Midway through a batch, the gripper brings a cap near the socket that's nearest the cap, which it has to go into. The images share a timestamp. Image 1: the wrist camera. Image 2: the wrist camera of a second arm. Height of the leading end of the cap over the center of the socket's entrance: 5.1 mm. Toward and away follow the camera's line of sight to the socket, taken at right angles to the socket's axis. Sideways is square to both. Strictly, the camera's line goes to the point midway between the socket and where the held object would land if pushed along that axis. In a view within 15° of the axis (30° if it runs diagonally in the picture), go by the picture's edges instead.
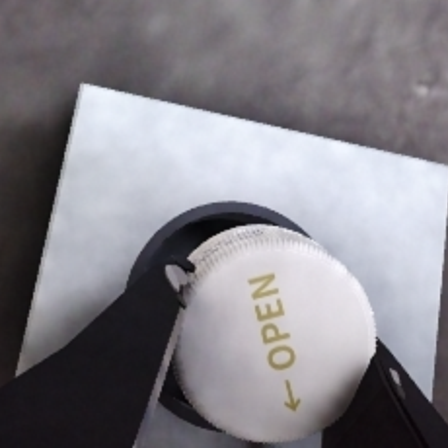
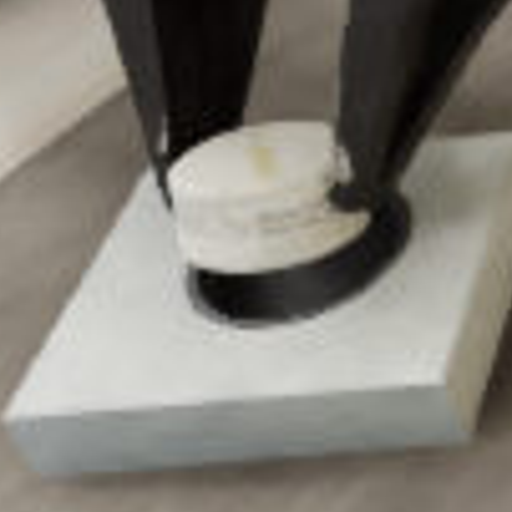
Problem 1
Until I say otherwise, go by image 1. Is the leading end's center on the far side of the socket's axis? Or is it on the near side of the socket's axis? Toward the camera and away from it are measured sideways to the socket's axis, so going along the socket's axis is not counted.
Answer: Far side

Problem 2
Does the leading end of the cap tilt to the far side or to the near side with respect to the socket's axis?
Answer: Far side

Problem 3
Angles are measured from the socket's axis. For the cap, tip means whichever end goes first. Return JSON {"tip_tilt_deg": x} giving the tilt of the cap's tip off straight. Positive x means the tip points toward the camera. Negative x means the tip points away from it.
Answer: {"tip_tilt_deg": -6}

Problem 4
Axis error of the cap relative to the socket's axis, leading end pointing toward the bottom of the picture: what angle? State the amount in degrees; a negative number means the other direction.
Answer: -15

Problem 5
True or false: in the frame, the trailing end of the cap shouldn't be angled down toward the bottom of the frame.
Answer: True
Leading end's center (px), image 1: (256, 314)
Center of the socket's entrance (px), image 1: (235, 313)
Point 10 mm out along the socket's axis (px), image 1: (251, 314)
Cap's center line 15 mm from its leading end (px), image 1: (275, 344)
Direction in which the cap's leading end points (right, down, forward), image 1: [-0.04, -0.06, 1.00]
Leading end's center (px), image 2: (277, 230)
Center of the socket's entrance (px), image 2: (300, 248)
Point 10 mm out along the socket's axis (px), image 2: (282, 208)
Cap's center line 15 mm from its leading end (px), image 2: (264, 155)
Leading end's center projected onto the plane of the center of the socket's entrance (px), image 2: (287, 251)
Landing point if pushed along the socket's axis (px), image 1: (248, 314)

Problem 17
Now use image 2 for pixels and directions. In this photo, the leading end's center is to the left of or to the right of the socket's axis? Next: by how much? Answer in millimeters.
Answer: Left, 2.1 mm

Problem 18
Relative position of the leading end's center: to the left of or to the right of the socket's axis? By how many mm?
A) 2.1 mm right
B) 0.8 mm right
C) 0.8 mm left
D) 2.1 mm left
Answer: D
